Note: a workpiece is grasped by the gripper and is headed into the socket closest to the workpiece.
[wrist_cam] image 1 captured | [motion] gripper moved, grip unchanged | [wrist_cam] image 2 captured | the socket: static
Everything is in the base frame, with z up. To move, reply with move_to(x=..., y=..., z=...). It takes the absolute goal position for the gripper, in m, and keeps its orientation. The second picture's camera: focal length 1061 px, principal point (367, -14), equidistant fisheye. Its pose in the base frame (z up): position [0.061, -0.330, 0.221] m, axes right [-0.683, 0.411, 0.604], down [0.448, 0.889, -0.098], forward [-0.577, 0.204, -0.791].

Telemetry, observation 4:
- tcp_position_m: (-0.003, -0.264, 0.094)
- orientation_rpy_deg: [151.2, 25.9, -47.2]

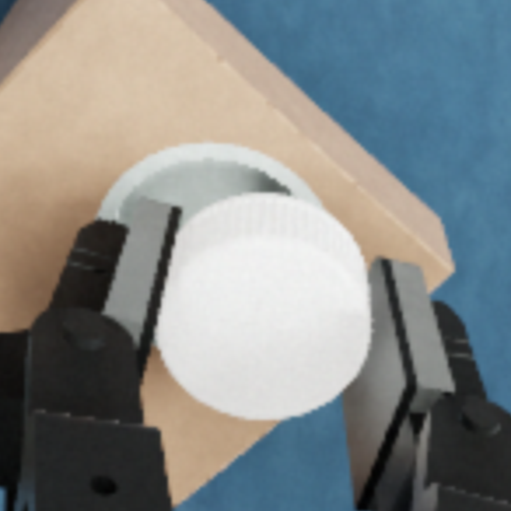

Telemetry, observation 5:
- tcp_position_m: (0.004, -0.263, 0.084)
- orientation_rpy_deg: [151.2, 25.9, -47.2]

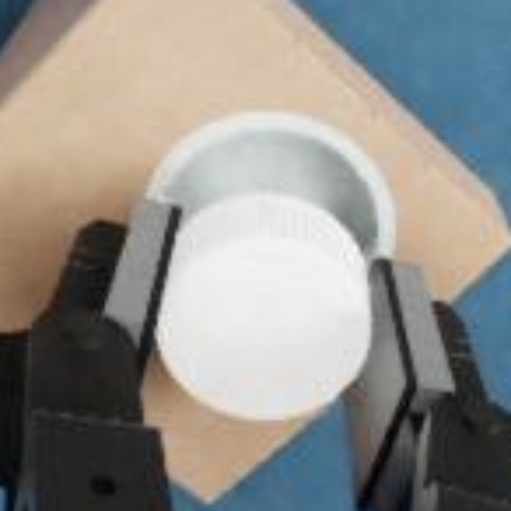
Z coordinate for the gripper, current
0.084 m

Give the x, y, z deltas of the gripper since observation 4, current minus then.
(0.007, 0.001, -0.010)
